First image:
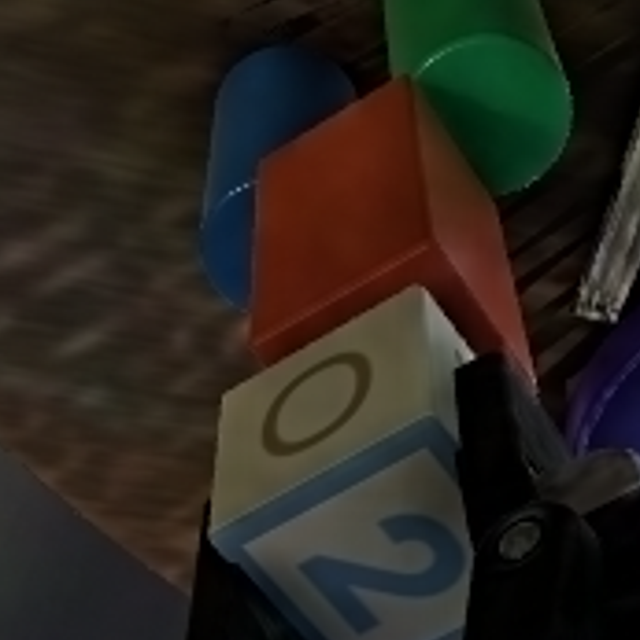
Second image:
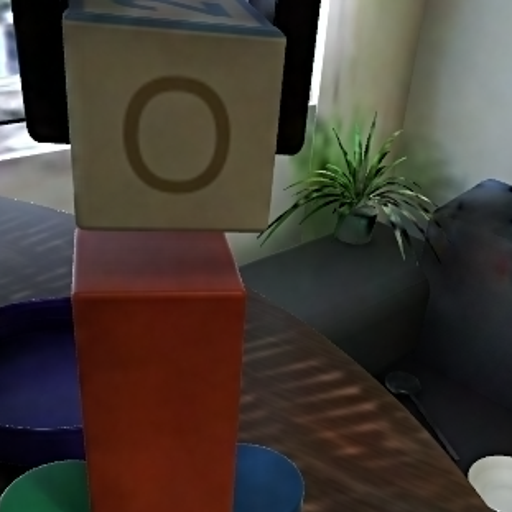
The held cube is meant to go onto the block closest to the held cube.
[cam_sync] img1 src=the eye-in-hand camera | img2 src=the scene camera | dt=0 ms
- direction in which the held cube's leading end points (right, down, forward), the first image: [-0.05, -0.56, 0.82]
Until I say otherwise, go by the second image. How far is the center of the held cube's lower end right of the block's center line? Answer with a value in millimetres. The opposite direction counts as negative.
2.0
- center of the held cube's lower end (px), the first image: [382, 418]
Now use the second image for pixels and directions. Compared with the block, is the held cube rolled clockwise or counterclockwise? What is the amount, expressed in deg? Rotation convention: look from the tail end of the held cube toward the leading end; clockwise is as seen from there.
counterclockwise, 1 deg
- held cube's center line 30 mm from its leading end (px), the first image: [390, 564]
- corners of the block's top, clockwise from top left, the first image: [243, 345], [432, 237], [543, 396], [362, 492]
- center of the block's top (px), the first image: [395, 371]
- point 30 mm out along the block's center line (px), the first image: [407, 503]
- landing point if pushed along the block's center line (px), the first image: [379, 372]
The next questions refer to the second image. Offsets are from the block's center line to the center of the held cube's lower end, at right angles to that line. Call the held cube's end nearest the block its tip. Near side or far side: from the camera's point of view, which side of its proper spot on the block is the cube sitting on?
Near side
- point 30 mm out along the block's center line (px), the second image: [154, 84]
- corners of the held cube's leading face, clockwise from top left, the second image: [76, 166], [238, 172], [269, 235], [75, 233]
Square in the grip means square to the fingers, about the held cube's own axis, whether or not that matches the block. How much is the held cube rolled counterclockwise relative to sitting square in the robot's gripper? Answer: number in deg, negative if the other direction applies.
1
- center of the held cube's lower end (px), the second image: [167, 199]
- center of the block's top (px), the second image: [156, 255]
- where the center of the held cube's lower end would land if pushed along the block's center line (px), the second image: [167, 258]
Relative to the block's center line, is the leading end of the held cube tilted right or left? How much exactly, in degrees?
left, 1 deg
